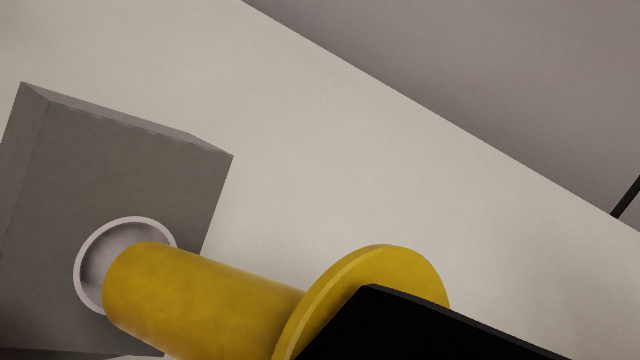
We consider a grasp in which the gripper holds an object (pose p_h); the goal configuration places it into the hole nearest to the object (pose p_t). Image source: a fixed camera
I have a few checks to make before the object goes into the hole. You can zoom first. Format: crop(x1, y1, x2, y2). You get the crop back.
crop(0, 50, 310, 360)
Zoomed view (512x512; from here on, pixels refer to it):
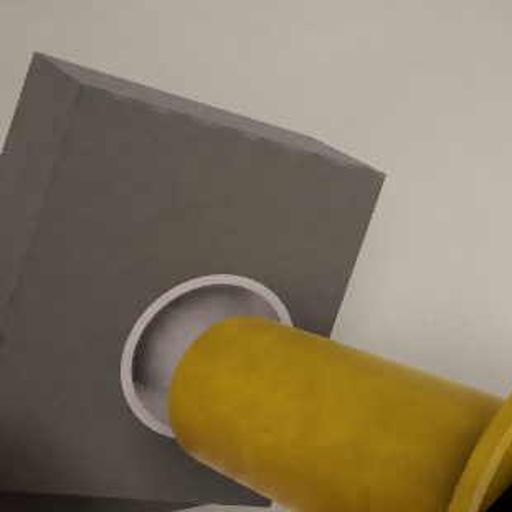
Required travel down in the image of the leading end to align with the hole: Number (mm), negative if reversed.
-1.0
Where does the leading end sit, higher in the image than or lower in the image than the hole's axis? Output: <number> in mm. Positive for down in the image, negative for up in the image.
1.0
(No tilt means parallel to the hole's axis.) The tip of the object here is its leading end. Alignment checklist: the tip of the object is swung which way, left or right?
left
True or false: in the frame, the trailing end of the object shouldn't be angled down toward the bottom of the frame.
False
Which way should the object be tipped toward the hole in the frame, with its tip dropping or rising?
rising
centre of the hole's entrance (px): [211, 358]
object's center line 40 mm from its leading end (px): [437, 476]
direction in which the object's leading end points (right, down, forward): [-0.72, -0.12, 0.68]
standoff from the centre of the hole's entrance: 8.6 mm
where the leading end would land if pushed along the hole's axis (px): [213, 364]
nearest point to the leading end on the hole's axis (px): [234, 382]
